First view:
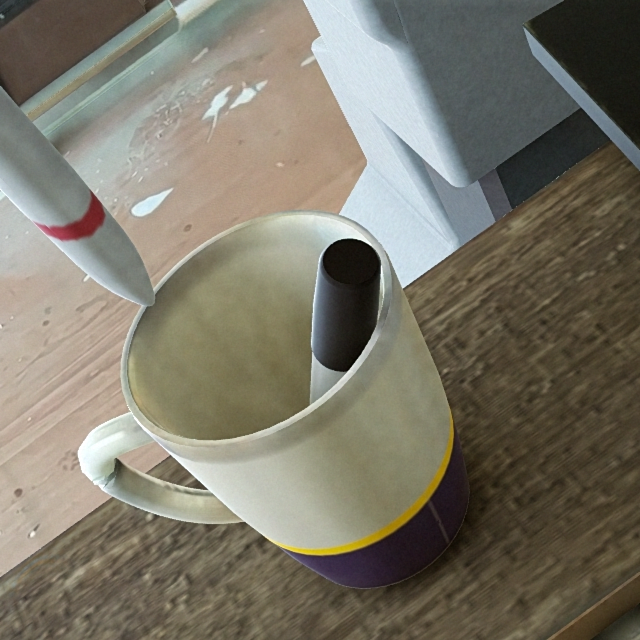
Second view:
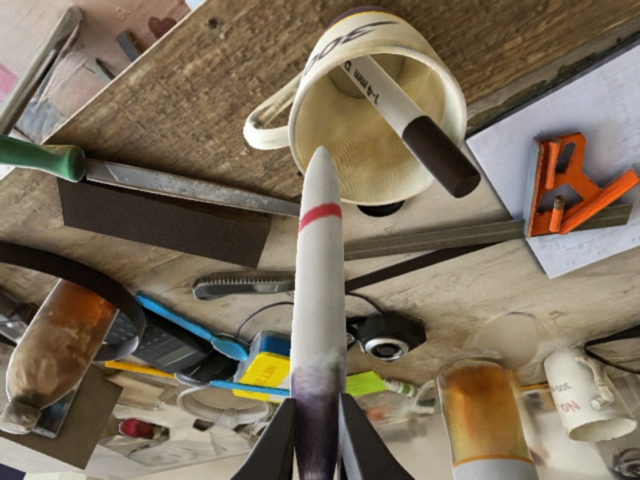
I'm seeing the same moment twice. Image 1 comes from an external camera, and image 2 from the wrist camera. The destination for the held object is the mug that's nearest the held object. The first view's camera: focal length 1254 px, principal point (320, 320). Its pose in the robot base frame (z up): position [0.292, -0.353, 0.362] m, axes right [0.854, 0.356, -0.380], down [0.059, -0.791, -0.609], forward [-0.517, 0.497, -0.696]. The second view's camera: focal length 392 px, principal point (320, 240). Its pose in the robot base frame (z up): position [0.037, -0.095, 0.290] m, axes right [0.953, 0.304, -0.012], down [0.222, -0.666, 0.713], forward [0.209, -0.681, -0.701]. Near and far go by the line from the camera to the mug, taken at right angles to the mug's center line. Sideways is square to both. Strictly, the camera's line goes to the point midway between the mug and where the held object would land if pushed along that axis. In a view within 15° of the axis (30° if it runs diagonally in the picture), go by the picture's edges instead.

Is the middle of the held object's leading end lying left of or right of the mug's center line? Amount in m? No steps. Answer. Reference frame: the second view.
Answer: left, 0.0252 m
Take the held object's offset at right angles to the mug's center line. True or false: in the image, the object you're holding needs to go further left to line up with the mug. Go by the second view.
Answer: False
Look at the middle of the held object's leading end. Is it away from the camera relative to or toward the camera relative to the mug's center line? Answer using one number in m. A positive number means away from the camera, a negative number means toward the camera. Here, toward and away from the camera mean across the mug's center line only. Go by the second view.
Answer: -0.0058
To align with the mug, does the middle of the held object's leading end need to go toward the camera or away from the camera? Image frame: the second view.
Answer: away
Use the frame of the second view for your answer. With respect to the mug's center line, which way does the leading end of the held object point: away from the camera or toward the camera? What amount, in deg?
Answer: toward, 6°
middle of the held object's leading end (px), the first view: (152, 304)
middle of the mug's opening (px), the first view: (251, 322)
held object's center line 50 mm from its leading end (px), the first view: (56, 199)
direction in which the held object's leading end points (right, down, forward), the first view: [0.39, 0.52, 0.76]
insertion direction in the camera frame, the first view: [0.38, 0.61, 0.70]
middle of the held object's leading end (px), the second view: (322, 146)
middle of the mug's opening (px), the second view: (375, 137)
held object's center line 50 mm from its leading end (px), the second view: (320, 230)
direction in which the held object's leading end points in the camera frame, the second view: [0.01, -0.78, 0.62]
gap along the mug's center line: 0.0129 m
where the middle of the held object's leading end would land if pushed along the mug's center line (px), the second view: (322, 132)
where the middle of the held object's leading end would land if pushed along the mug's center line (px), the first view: (173, 331)
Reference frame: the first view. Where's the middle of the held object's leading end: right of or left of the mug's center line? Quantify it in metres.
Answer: left, 0.0198 m
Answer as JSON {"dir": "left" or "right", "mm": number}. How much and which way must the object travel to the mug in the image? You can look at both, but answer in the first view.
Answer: {"dir": "right", "mm": 19.8}
